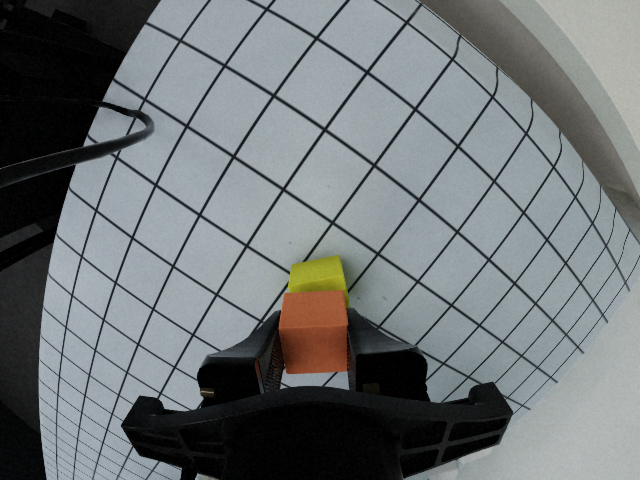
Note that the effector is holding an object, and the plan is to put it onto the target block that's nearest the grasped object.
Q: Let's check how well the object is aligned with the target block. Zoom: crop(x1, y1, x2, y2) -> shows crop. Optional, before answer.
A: crop(250, 250, 380, 380)
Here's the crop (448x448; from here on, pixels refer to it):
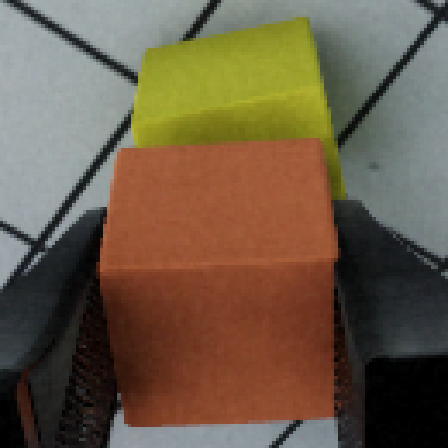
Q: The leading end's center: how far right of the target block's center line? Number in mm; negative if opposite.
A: -3.9
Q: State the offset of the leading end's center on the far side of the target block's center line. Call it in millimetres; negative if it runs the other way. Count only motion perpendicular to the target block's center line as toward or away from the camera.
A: +3.5
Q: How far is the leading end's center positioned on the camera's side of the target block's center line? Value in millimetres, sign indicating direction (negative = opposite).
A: -3.5
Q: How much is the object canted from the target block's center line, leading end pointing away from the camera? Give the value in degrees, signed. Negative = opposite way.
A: -5
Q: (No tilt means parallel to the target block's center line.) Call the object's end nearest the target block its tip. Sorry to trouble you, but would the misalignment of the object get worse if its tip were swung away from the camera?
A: No
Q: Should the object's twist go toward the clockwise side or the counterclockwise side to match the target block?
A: counterclockwise
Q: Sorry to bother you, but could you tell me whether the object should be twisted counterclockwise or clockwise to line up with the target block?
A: Counterclockwise
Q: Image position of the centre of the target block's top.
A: (246, 191)
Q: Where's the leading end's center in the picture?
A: (225, 221)
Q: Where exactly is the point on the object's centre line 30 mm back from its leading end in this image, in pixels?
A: (225, 337)
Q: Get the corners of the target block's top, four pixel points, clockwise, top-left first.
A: (128, 124), (324, 84), (358, 251), (176, 286)
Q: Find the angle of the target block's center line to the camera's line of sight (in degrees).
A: 30°
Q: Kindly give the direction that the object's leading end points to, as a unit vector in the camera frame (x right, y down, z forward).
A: [-0.01, -0.39, 0.92]
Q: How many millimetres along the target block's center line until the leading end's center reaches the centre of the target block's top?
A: 4.5 mm
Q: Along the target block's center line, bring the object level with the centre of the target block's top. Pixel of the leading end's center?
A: (225, 208)
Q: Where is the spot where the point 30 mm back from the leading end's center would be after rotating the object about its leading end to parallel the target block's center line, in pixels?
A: (226, 324)
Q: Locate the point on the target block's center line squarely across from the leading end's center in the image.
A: (247, 203)
